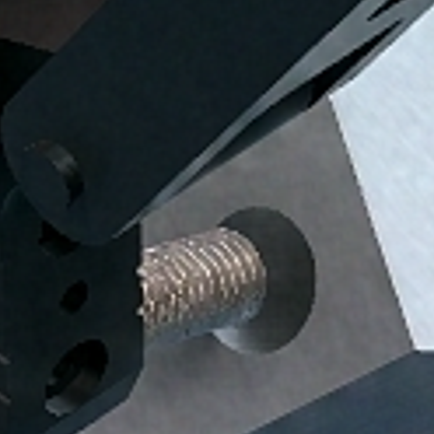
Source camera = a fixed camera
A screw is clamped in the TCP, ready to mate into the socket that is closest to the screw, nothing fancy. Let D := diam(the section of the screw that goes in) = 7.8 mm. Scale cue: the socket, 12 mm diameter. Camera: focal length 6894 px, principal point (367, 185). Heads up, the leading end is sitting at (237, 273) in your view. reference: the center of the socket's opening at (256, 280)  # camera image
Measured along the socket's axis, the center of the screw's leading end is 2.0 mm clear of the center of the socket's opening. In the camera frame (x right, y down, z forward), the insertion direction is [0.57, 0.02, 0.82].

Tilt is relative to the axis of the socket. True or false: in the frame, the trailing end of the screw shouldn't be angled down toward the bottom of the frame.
True
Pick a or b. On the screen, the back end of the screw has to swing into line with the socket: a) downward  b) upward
b
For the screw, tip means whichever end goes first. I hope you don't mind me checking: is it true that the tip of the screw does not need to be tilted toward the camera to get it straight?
Yes
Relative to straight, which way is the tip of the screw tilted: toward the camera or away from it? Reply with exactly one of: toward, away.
toward
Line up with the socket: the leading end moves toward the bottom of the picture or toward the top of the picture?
down
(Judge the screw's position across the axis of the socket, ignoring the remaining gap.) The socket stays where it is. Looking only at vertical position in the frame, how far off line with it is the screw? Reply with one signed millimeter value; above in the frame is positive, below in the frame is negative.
+1 mm
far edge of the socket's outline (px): (196, 280)
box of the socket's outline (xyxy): [196, 207, 316, 354]
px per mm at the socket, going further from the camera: 10.0
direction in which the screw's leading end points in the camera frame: [0.66, -0.19, 0.72]
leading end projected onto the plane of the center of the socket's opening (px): (252, 273)
